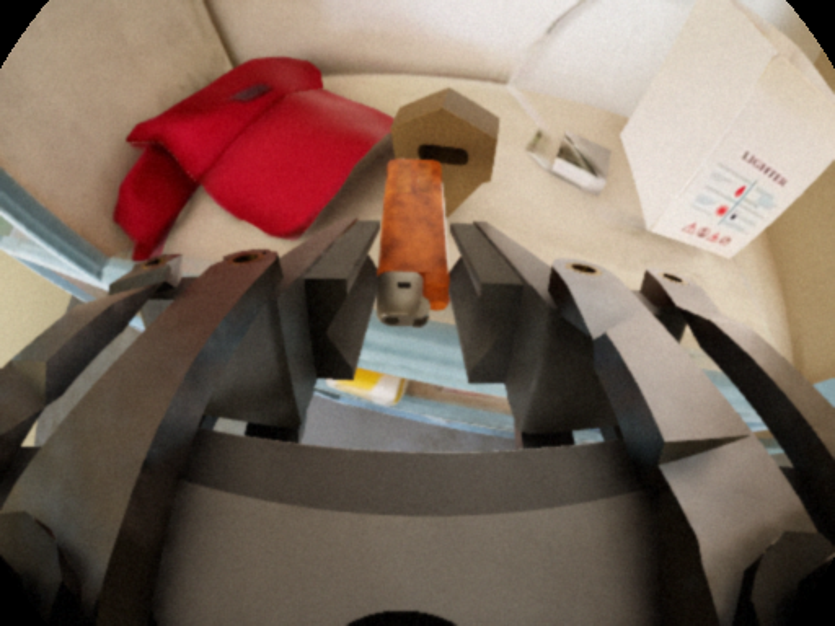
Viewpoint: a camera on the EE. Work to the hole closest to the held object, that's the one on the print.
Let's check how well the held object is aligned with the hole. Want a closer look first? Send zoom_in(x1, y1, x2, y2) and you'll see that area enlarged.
zoom_in(280, 60, 610, 390)
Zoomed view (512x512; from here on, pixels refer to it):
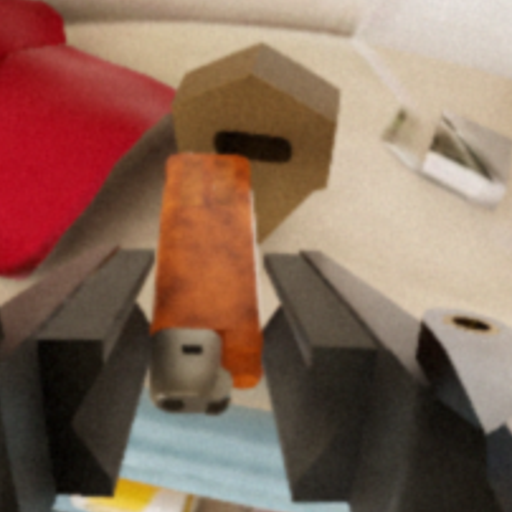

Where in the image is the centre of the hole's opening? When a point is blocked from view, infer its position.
[252, 147]

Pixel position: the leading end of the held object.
[208, 167]

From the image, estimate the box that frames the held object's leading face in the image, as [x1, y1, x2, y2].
[166, 151, 249, 182]

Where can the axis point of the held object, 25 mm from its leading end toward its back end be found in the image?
[207, 224]

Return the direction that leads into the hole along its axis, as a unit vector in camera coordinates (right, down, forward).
[0.21, -0.92, 0.34]

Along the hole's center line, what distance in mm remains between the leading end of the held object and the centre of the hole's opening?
15.8 mm

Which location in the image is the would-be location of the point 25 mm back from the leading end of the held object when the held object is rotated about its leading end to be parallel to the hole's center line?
[187, 231]

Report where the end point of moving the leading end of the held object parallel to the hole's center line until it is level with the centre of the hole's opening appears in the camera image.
[219, 133]

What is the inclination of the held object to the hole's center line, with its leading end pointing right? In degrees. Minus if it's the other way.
-11

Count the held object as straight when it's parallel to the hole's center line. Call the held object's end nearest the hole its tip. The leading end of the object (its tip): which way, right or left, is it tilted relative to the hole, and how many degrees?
Left, 11°

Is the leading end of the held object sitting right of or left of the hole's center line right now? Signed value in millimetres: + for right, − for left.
-11.0

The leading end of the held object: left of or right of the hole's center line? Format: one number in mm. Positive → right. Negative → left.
-11.0

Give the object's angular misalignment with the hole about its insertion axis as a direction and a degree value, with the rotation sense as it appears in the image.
clockwise 5 deg

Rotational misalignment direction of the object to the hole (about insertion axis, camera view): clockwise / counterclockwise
clockwise

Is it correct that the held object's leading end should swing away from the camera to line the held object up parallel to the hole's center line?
No

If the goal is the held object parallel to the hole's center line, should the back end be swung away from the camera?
Yes
